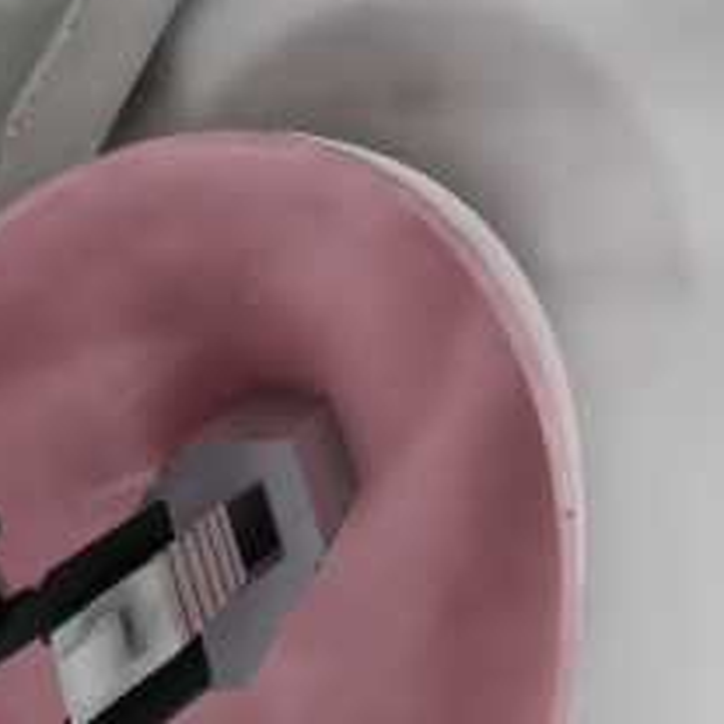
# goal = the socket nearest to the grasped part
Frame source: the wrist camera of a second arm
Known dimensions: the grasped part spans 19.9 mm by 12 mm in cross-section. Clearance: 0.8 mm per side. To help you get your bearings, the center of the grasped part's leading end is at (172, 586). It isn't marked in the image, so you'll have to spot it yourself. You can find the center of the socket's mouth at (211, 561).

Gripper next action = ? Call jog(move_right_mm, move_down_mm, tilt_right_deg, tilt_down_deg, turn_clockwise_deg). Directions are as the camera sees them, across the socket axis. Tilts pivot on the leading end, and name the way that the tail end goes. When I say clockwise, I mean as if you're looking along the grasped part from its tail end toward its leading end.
jog(2.9, 0.3, 4, -1, 1)

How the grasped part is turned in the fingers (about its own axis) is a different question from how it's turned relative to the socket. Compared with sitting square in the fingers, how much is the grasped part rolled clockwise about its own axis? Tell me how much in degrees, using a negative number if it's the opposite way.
-1

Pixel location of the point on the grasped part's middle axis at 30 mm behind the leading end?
(110, 647)

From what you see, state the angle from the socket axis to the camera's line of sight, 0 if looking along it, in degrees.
11°

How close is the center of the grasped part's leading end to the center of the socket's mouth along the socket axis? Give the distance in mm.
Hard to tell from nearly end-on: about 15 to 43 mm. A side view would settle it.

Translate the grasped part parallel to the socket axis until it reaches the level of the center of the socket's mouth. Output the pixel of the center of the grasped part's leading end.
(194, 560)
